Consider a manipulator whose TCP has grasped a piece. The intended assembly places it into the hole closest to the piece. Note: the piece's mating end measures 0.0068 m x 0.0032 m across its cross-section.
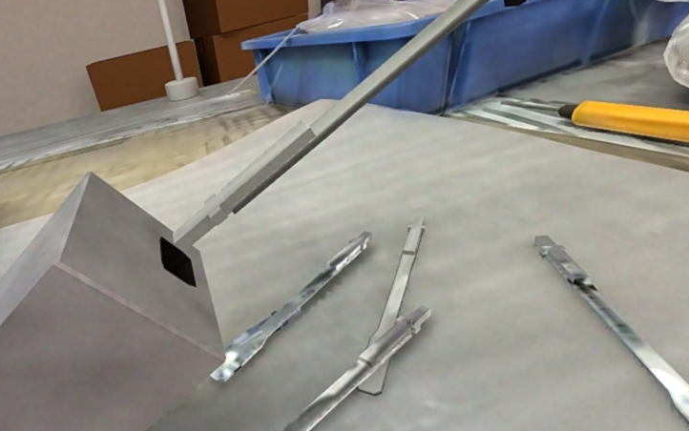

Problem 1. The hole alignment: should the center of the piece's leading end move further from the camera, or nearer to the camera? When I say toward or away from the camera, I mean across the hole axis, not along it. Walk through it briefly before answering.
Leading end at (178, 242), hole at (177, 261)
Gap along the axis ≈ 5.6 mm
Pushed straight in, it lands at (159, 262)
Its miss has a component of 13.2 px nearer to the camera
Scale that way ≈ 1.85 px/mm
Offset = 13.2 / 1.85 = 7.1 mm
Answer: further
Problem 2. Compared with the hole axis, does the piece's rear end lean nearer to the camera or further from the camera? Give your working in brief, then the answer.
If it were straight, the piece would be seen about 71° from end-on
It's seen about 74° from end-on
Its rear end leans 74 - 71 = 3° further from the camera, so its leading end points nearer to the camera
Answer: further
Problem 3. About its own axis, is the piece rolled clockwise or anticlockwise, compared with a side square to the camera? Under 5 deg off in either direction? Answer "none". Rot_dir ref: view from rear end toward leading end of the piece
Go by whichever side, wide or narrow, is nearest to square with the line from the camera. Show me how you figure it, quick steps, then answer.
Across its leading end, its midline runs from (173, 238) to (182, 246)
Square to the camera, that would run from (173, 237) to (182, 248)
So it's rolled about 27° anticlockwise
Answer: anticlockwise
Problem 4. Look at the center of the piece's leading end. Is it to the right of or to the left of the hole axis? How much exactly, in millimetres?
2.5 mm left
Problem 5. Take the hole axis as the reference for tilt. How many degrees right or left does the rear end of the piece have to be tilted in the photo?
5° left.
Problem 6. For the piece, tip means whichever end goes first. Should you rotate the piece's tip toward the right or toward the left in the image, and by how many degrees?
Toward the right, 5°
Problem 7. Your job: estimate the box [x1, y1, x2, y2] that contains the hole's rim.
[161, 240, 194, 284]
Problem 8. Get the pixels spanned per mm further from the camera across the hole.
1.7
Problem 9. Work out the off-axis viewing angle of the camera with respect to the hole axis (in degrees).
69
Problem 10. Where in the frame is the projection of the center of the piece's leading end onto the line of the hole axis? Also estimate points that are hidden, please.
(195, 243)
